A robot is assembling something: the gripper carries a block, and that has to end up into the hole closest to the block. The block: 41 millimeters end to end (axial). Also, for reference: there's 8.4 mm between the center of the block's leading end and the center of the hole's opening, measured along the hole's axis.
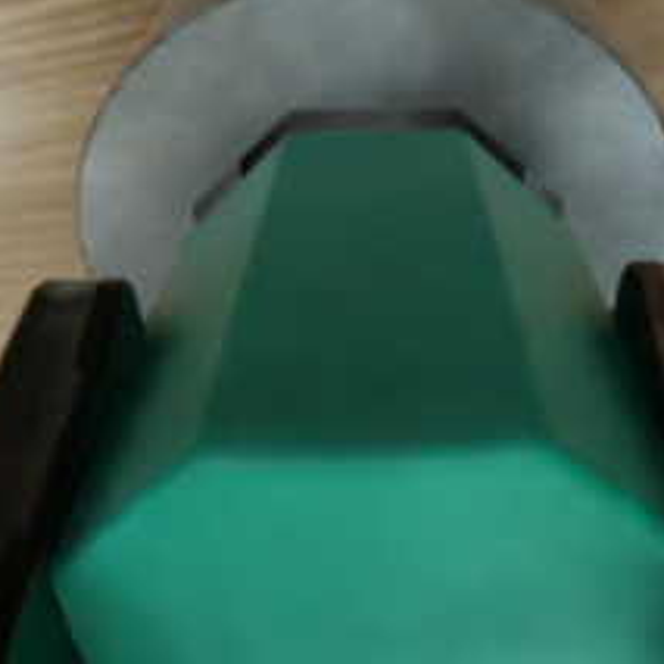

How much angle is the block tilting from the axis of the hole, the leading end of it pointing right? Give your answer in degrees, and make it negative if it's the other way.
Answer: -1
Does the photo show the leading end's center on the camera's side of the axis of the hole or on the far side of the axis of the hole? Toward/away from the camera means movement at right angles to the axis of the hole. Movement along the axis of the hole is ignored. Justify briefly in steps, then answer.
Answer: Leading end at (379, 308), hole at (378, 266)
Gap along the axis ≈ 8.4 mm
Pushed straight in, it lands at (380, 254)
Its miss has a component of 12.0 px towards the camera
Scale that way ≈ 7.38 px/mm
Offset = 12.0 / 7.38 = 1.6 mm
=> camera's side
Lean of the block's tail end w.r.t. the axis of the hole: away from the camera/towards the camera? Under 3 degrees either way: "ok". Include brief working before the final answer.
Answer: If it were straight, the block would be seen about 43° from end-on
It's seen about 33° from end-on
Its tail end leans 43 - 33 = 10° towards the camera, so its leading end points away from the camera
=> towards
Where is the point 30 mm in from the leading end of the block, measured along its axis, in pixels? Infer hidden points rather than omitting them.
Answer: (381, 547)
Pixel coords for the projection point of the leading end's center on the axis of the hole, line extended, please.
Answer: (377, 320)
